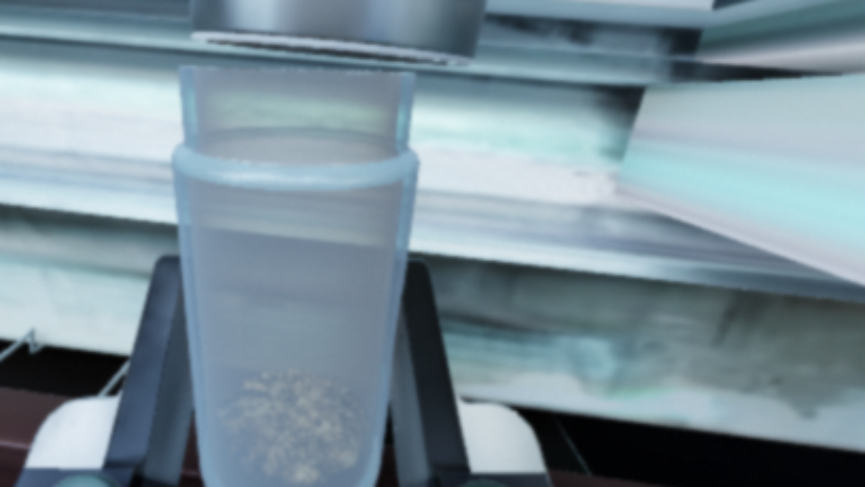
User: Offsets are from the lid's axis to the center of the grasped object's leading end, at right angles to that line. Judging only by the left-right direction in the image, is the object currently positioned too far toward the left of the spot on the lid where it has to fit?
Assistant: Yes
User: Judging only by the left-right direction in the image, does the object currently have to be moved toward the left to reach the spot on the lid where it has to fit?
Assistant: No
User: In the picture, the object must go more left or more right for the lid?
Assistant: More right
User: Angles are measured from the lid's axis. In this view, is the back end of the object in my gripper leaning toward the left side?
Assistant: No
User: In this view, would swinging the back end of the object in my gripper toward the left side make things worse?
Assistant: No
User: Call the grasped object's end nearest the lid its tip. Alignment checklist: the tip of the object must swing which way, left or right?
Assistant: right
